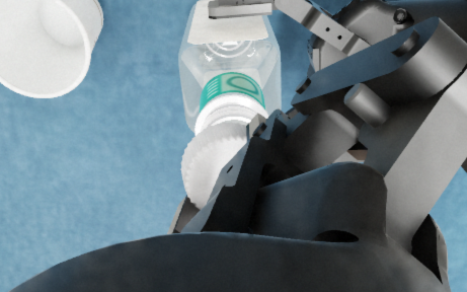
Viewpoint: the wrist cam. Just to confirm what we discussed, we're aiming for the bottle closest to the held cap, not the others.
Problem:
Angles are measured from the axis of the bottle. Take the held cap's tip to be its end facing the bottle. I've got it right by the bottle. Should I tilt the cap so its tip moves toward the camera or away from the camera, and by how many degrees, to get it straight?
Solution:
Tip toward the camera, 3°

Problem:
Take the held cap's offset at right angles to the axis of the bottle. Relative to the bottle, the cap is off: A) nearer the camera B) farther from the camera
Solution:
A

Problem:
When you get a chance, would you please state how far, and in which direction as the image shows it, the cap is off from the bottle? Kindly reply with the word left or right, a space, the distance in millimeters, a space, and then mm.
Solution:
left 3.8 mm

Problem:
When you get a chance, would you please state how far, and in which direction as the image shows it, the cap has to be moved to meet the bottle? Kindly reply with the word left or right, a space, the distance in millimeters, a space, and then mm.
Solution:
right 3.8 mm

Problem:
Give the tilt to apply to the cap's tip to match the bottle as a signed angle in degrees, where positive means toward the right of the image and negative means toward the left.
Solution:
+11°

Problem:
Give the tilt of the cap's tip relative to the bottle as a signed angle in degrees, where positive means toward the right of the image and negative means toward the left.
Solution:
-11°
